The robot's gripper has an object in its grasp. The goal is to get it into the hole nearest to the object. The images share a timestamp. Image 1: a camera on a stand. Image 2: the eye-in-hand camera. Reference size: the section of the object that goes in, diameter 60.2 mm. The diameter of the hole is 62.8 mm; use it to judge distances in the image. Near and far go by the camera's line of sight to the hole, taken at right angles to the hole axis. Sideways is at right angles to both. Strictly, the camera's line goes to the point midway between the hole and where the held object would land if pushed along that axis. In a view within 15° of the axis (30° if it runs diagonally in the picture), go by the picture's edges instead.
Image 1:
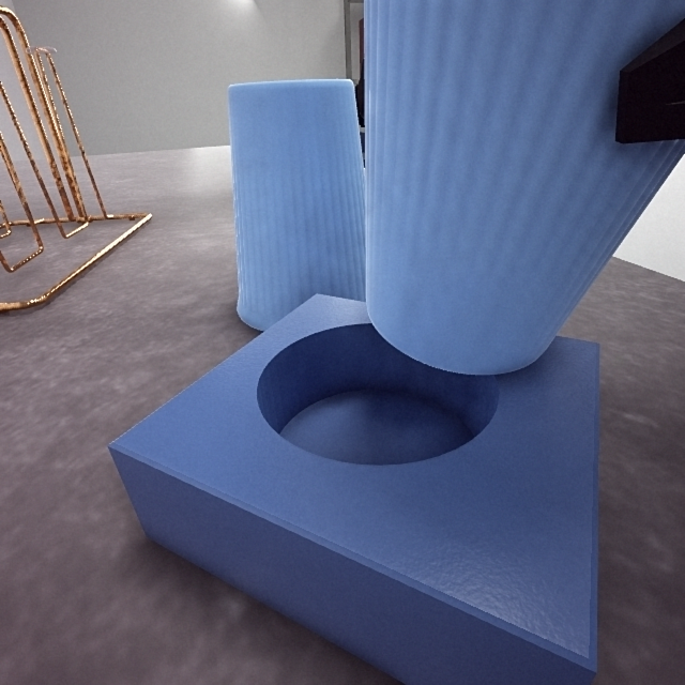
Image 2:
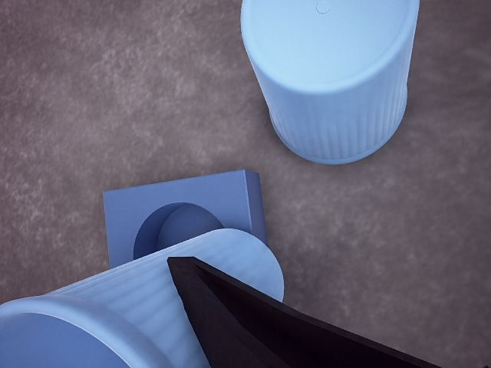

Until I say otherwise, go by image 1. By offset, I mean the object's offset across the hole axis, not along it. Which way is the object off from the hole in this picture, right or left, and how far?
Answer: Right, 21 mm

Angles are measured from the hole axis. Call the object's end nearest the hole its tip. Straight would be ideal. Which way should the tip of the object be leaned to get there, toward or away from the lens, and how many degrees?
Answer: Toward the lens, 10°

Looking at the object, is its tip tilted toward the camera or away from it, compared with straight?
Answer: away

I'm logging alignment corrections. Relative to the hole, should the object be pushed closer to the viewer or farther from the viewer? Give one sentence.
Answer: It should be pushed closer to the viewer.

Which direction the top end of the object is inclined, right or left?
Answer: It is inclined to the right.

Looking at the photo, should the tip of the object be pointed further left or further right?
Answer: It should be pointed further right.
